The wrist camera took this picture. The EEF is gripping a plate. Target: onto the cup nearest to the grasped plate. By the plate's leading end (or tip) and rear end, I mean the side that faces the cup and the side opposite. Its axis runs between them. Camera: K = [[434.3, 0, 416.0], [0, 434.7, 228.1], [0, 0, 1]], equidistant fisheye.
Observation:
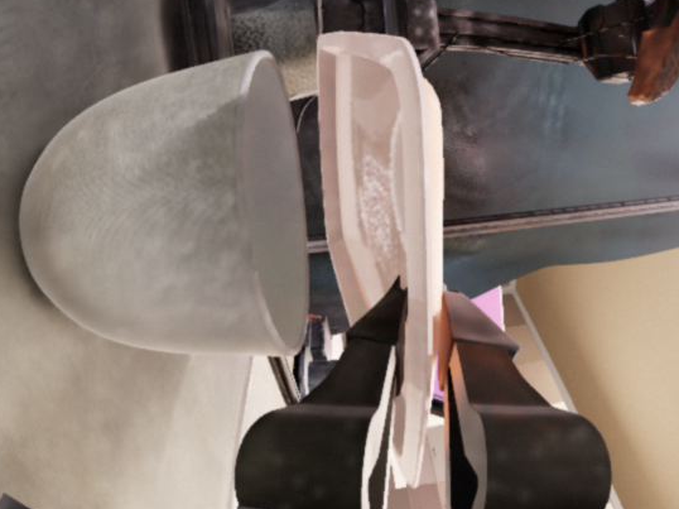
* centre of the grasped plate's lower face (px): [341, 201]
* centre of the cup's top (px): [284, 201]
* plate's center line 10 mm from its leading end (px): [362, 199]
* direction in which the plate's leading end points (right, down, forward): [-0.95, 0.11, -0.28]
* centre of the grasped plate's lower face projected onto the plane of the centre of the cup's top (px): [293, 206]
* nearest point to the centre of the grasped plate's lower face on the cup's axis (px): [338, 195]
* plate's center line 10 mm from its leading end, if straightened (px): [363, 199]

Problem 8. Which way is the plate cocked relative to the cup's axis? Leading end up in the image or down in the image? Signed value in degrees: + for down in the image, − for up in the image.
0

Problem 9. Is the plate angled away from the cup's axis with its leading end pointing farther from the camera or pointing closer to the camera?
closer

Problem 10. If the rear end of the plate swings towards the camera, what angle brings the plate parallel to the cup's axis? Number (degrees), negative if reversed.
10

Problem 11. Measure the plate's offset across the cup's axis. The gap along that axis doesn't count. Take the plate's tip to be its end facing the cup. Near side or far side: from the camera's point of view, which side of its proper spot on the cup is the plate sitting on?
Far side

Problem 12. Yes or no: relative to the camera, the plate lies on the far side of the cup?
Yes
